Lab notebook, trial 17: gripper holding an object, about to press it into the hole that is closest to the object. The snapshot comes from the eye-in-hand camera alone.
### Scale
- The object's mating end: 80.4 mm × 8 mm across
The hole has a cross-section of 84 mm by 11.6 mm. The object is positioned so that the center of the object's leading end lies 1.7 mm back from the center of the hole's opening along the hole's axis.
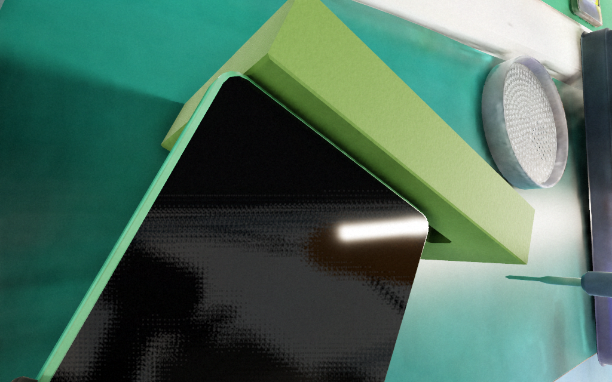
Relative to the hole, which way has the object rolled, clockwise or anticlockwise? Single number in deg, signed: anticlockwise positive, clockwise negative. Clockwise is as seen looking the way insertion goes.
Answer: -0.2
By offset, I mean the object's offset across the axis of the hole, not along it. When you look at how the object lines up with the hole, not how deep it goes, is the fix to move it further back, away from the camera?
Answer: Yes
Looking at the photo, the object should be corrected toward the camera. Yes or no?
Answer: No
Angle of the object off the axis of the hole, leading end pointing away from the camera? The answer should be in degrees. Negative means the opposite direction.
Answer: -1.3
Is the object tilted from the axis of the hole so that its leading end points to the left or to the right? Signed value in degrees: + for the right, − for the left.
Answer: 1.5
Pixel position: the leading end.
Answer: (341, 154)
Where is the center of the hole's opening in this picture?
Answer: (368, 191)
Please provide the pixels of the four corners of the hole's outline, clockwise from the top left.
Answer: (262, 127), (281, 116), (453, 243), (428, 243)
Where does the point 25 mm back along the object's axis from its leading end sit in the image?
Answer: (309, 233)
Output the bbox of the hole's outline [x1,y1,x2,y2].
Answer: [262, 116, 453, 243]
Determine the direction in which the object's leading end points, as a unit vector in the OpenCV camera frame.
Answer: [0.37, -0.87, 0.33]
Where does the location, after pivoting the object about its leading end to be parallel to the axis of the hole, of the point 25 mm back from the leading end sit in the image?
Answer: (311, 233)
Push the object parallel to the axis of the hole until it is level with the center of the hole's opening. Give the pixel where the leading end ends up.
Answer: (343, 149)
